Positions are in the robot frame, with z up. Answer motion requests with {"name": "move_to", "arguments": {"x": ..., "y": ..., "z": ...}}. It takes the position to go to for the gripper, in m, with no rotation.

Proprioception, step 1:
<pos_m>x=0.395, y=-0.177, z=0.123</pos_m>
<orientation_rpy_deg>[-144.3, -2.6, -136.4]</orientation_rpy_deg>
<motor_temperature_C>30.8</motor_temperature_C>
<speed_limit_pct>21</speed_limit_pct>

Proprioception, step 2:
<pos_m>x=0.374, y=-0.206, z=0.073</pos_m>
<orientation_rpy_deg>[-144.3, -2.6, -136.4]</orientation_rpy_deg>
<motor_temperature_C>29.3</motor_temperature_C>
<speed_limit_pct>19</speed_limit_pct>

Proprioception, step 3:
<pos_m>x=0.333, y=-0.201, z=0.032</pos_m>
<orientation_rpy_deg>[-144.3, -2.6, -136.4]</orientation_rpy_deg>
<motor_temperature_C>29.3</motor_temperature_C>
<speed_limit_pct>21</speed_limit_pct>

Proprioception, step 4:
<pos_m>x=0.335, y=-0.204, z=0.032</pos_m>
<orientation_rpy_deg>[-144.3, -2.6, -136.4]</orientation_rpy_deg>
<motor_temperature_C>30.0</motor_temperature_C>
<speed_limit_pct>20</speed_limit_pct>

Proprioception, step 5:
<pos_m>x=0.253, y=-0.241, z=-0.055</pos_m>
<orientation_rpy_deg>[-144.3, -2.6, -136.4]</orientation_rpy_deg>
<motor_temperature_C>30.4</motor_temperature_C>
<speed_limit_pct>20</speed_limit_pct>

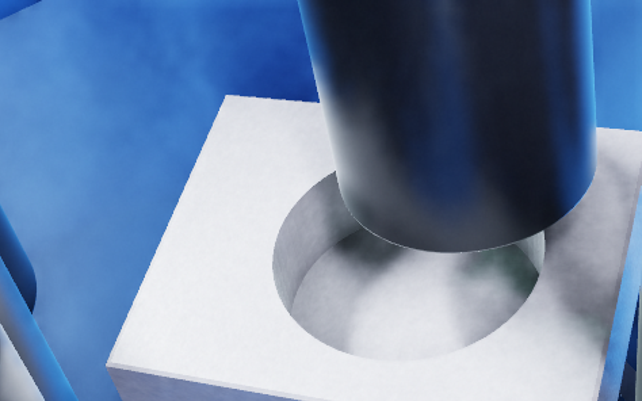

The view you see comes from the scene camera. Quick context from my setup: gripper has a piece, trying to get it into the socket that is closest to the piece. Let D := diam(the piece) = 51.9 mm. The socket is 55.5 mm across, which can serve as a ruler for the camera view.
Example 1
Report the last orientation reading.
[-144.3, -2.6, -136.4]
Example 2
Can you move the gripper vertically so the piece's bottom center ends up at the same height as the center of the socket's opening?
{"name": "move_to", "arguments": {"x": 0.253, "y": -0.241, "z": -0.063}}
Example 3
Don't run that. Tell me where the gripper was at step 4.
x=0.335, y=-0.204, z=0.032
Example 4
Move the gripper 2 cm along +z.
{"name": "move_to", "arguments": {"x": 0.253, "y": -0.241, "z": -0.035}}
